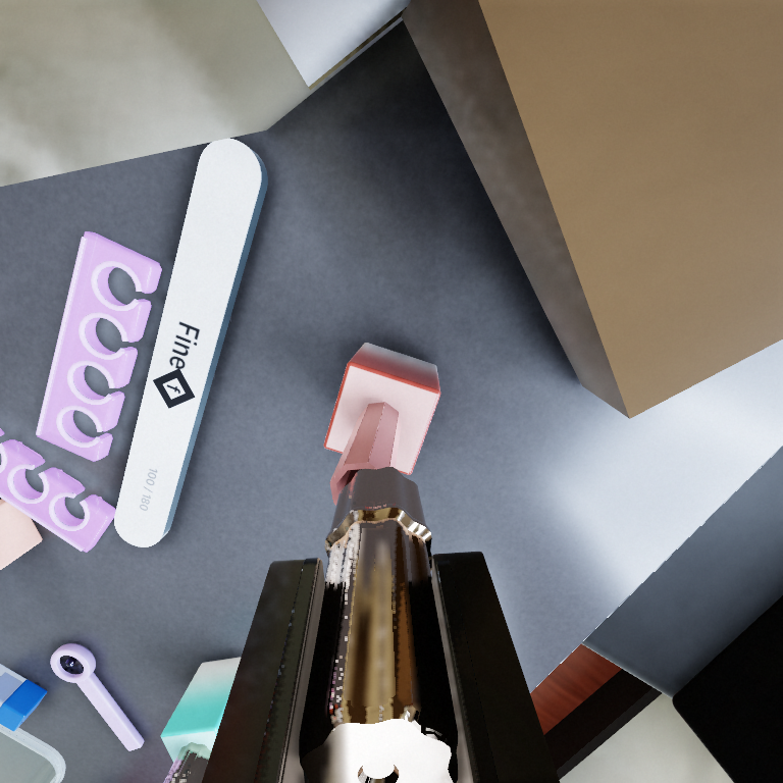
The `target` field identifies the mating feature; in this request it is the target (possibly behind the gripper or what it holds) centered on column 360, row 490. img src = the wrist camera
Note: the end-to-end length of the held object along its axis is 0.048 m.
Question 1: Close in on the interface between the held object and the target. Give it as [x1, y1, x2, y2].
[140, 400, 480, 740]
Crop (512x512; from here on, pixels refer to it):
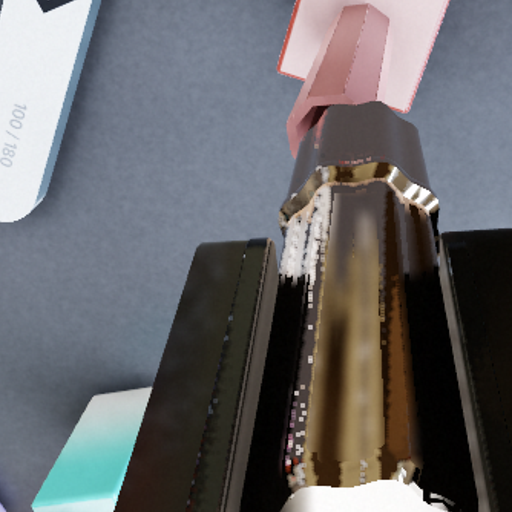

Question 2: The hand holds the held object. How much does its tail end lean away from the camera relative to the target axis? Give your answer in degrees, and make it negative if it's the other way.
0

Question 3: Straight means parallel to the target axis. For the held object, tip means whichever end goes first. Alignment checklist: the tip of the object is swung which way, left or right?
left

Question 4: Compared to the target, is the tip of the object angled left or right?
Left.

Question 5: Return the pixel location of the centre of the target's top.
(331, 136)

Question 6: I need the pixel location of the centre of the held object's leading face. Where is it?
(361, 155)

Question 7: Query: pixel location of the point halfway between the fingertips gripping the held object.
(359, 313)

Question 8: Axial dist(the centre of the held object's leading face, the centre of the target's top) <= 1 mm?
no

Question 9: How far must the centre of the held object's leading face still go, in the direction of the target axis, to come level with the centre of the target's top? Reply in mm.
4.5 mm

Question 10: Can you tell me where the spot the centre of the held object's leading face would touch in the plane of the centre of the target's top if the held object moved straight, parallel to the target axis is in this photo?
(364, 139)
